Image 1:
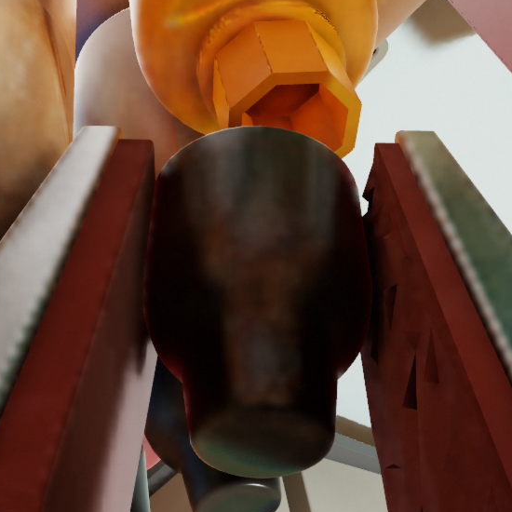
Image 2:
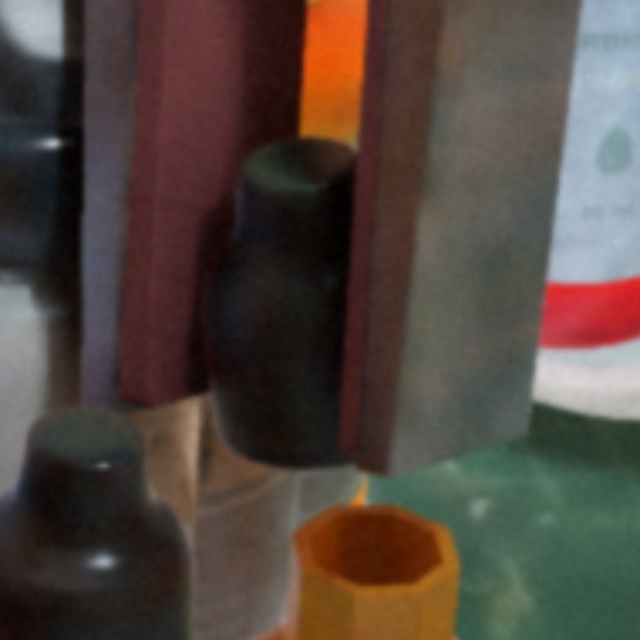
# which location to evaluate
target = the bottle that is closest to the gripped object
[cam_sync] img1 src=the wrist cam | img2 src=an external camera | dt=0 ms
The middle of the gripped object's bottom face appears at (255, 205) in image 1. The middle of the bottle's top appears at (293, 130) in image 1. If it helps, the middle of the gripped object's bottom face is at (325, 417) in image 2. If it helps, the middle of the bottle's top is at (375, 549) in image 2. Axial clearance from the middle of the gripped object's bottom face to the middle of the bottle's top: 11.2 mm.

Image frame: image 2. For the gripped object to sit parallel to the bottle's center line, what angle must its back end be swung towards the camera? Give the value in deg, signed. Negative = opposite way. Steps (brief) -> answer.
If it were straight, the gripped object would be seen about 58° from end-on
It's seen about 61° from end-on
Its back end leans 61 - 58 = 3° farther from the camera, so its leading end points closer to the camera
Answer: 3

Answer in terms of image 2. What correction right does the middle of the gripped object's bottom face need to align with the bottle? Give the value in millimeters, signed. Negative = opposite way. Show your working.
Leading end at (325, 417), bottle at (375, 549)
Gap along the axis ≈ 11.2 mm
Pushed straight on, it lands at (316, 525)
Its miss has a component of 60.4 px left
Scale that way ≈ 11.4 px/mm
Offset = 60.4 / 11.4 = 5.3 mm
Answer: 5.3

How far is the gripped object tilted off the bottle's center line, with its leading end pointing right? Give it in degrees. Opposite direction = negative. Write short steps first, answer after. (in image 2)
Leading end at (325, 417)
20 mm back along its center line: (302, 210)
If it were straight, that would be at (341, 215)
The difference has a component of 39.3 px left
At about 11.82 px/mm, that's 39.3 / 11.82 = 3.3 mm
Its back end leans asin(3.3 / 20) = 9° that way, so its leading end points right
Answer: 9

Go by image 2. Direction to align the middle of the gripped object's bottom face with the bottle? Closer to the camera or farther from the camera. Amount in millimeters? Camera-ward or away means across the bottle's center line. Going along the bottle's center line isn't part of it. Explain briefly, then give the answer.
Image 2: leading end at (325, 417), bottle at (375, 549)
Image 1: leading end at (255, 205), bottle at (293, 130)
Let g be the gap along the axis, d the offset away from image 2's camera, and s the offset to the right in image 2
s ≈ -5.3 mm
In image 2 it looks 11.0 mm out along the axis: 0.84 g + 0.55 d = 11.0
In image 1 it looks 5.3 mm out along the axis: 0.61 g - 0.78 d - 0.16 s = 5.3
Solving: g = 11.1 mm, d = 3.0 mm
Answer: Closer, 3.0 mm

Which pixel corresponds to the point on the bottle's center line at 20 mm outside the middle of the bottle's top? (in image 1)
(342, 262)

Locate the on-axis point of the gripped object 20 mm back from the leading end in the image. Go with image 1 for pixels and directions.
(257, 387)

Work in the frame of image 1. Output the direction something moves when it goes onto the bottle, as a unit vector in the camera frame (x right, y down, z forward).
[-0.16, -0.62, 0.76]

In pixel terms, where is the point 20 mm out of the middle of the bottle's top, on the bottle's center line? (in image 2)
(392, 352)

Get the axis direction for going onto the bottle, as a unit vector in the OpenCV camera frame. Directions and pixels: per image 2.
[-0.05, 0.84, 0.53]

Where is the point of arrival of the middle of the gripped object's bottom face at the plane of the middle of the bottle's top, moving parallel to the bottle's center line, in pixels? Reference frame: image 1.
(236, 136)

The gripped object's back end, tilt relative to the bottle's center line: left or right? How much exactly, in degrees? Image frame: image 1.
Left, 10°

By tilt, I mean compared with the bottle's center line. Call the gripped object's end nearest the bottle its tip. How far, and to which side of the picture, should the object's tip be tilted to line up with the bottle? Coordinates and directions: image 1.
10° to the left

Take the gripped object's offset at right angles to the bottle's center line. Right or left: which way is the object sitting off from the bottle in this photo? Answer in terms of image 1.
left

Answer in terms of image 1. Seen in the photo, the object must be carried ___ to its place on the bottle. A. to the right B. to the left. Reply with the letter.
A
